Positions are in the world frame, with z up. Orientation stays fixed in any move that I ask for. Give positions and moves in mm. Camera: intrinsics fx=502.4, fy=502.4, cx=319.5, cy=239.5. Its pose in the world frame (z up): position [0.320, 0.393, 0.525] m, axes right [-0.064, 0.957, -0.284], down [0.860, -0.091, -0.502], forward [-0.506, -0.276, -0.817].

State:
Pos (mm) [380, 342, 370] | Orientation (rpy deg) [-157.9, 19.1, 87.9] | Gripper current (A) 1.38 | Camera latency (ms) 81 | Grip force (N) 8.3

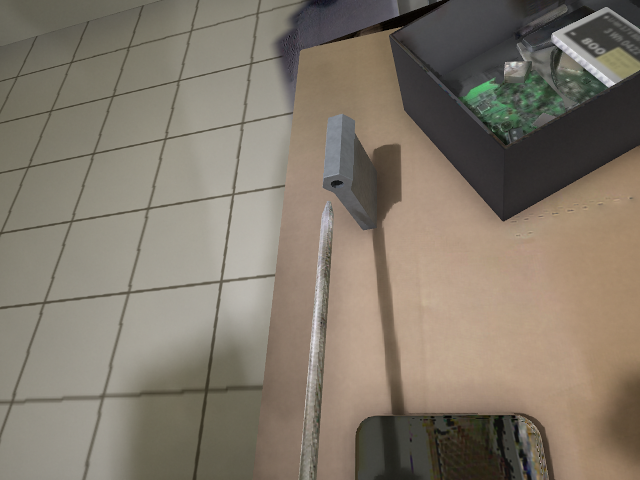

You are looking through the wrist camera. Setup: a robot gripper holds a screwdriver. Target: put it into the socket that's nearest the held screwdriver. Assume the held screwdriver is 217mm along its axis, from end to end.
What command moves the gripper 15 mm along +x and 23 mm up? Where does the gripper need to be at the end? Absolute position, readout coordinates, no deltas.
[395, 342, 393]
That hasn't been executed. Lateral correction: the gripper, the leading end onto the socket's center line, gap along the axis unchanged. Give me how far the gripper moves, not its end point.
[0, 4, 3]
